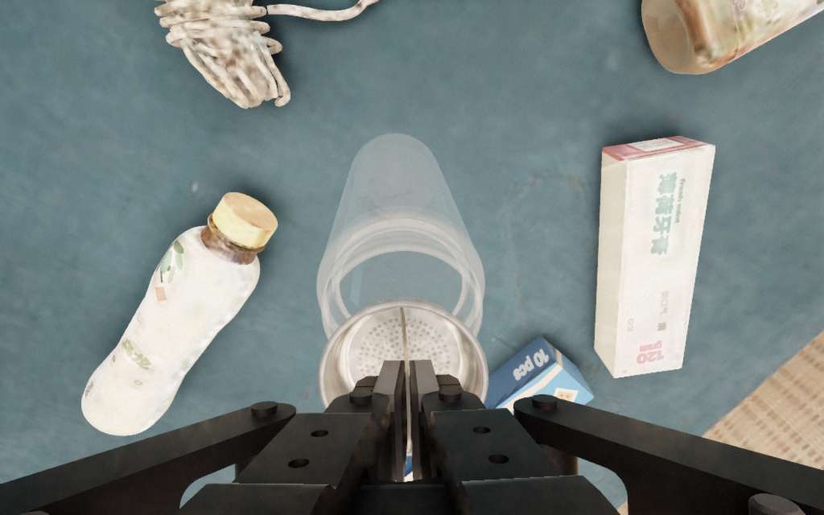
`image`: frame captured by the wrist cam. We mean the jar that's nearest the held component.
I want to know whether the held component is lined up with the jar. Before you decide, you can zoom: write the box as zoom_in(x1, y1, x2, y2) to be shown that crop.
zoom_in(260, 210, 520, 470)
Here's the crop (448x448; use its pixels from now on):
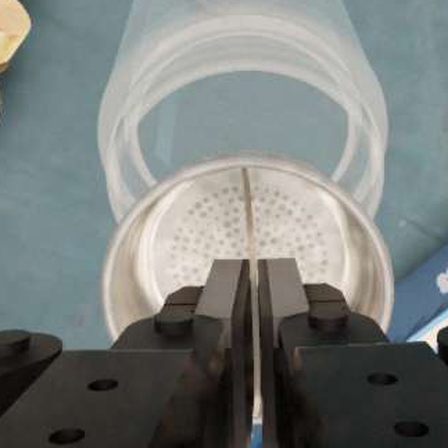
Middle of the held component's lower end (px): (248, 258)
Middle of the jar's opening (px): (246, 187)
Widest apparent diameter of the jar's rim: 254 px
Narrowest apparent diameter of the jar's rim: 214 px
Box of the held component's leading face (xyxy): [138, 153, 358, 356]
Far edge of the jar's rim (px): (252, 288)
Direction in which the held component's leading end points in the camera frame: [0.00, -0.22, 0.98]
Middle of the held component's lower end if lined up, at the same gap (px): (249, 231)
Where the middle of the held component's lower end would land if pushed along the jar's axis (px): (246, 212)
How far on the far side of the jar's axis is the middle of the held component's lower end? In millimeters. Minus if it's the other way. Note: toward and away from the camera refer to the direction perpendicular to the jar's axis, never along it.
6.4
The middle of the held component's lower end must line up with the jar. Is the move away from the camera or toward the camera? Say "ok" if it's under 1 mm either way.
Toward
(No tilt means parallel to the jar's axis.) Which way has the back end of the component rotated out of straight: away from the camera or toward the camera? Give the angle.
Toward the camera, 12.9°
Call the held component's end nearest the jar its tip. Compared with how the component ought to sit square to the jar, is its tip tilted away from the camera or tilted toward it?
Away from the camera
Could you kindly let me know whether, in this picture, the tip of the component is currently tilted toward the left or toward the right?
The tip is tilted toward the right.
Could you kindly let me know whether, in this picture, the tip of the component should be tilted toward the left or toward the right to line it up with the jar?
The tip should be tilted toward the left.
